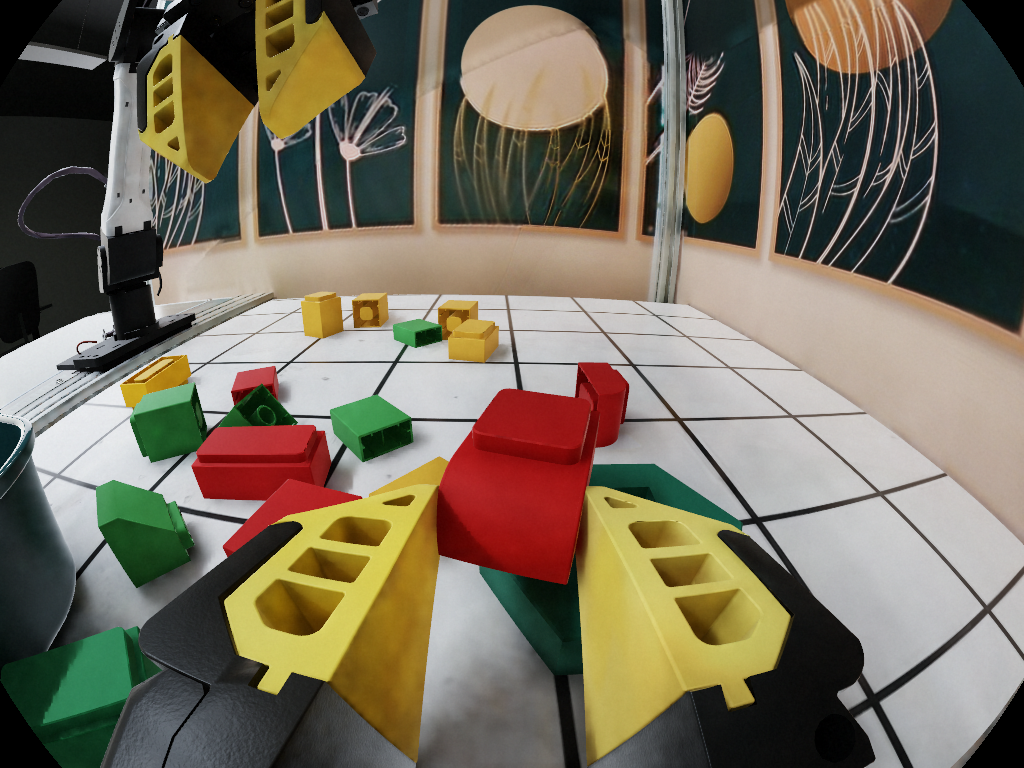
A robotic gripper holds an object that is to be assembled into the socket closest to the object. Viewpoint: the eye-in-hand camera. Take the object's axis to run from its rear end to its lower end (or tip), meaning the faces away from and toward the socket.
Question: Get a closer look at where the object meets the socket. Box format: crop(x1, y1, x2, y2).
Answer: crop(270, 138, 900, 768)
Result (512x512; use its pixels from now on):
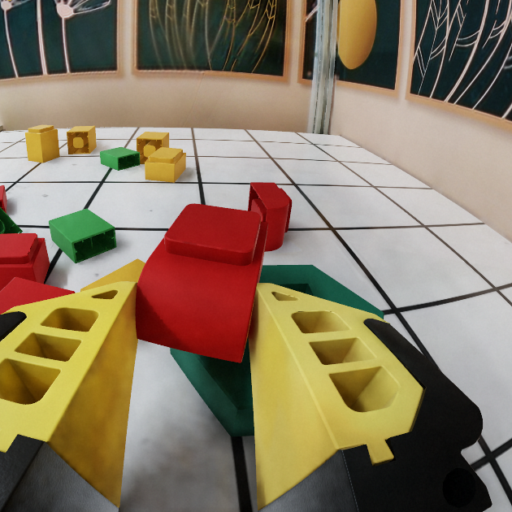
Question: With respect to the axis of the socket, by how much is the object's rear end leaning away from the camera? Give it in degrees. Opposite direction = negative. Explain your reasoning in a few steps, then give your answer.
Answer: Lower end at [206, 298]
20 mm back along its center line: [209, 248]
If it were straight, that would be at [209, 247]
The difference has a component of 0.7 px closer to the camera
At about 1.8 px/mm, that's 0.7 / 1.8 = 0.4 mm
Its rear end leans asin(0.4 / 20) = 1° that way, so its lower end points farther from the camera
Answer: -1
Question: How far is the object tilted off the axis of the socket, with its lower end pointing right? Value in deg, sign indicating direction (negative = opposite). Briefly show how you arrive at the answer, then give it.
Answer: Lower end at [206, 298]
20 mm back along its center line: [209, 248]
If it were straight, that would be at [209, 247]
The difference has a component of 0.1 px right
At about 3.31 px/mm, that's 0.1 / 3.31 = 0.0 mm
Its rear end leans asin(0.0 / 20) = 0° that way
Answer: 0
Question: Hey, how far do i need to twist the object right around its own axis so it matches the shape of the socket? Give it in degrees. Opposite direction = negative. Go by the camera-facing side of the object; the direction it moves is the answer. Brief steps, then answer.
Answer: Across its lower end, its midline runs from [161, 289] to [254, 307]
Matched to the socket, that would run from [158, 297] to [254, 298]
So it's rolled about 16° left
Answer: 16
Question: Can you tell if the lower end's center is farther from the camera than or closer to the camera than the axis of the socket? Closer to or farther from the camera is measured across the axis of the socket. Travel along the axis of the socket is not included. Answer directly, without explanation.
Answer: Closer
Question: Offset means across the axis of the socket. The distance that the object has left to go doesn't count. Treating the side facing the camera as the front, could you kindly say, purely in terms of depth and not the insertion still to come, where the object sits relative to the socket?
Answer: In front of it
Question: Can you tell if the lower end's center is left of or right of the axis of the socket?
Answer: Left
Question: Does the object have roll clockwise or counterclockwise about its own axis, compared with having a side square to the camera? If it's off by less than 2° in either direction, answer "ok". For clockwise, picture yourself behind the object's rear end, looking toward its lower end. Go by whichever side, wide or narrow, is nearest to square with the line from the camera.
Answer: Clockwise
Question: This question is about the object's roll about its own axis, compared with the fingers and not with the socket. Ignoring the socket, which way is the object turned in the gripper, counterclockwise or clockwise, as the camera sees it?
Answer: It's turned clockwise in the gripper.
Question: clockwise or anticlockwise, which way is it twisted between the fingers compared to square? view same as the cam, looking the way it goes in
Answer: clockwise
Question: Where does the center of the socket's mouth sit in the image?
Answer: [286, 319]
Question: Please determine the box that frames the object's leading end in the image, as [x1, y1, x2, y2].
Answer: [132, 253, 262, 363]
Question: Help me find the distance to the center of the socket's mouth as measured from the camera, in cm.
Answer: 14.1 cm
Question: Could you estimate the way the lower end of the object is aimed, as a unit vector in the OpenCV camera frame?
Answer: [-0.02, 0.91, 0.41]
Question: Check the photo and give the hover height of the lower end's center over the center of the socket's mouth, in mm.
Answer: 22.1 mm
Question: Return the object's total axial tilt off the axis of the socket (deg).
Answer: 1°
